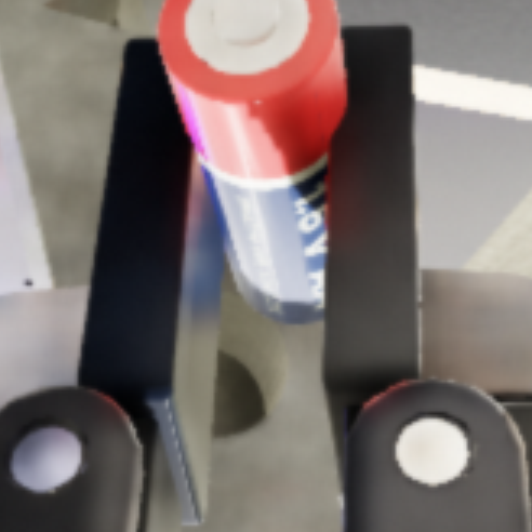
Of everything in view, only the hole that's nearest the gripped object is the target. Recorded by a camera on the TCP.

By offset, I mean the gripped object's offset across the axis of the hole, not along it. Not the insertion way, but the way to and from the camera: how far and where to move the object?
3.5 mm closer to the camera

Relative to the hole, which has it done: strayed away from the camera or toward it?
away

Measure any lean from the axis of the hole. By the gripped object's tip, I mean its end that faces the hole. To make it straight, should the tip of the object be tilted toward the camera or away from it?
The tip should be tilted 6° toward the camera.

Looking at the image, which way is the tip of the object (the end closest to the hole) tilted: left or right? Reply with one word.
right

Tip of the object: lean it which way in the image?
Left

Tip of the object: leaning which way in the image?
Right

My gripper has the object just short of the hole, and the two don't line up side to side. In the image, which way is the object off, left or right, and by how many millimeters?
Right, 5.4 mm

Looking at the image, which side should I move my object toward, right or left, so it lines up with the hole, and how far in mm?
Left, 5.4 mm
